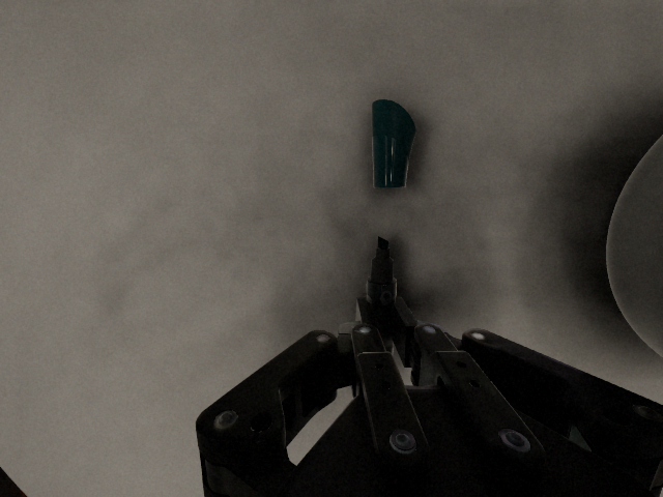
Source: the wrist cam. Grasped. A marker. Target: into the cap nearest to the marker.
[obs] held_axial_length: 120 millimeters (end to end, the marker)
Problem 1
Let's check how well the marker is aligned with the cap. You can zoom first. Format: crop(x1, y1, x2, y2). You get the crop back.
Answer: crop(290, 170, 440, 320)
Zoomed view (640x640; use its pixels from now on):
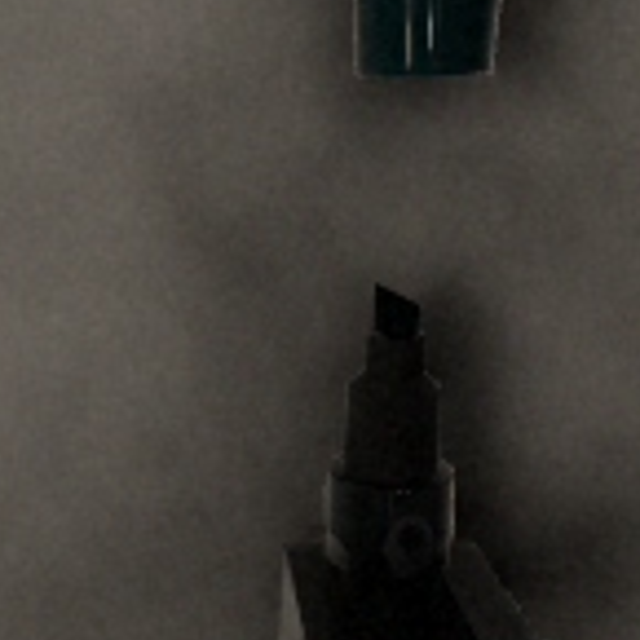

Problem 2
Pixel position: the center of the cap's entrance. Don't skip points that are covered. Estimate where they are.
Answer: [423, 74]

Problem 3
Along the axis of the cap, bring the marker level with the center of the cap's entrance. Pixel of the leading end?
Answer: [396, 75]

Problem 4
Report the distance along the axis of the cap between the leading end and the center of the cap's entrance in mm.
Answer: 25.6 mm

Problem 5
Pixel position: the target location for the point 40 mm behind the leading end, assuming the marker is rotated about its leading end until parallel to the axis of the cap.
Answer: [384, 580]

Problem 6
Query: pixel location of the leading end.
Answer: [391, 284]

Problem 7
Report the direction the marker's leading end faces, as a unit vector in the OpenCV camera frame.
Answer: [0.00, -0.97, -0.22]

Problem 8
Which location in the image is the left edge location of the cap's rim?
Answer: [366, 75]
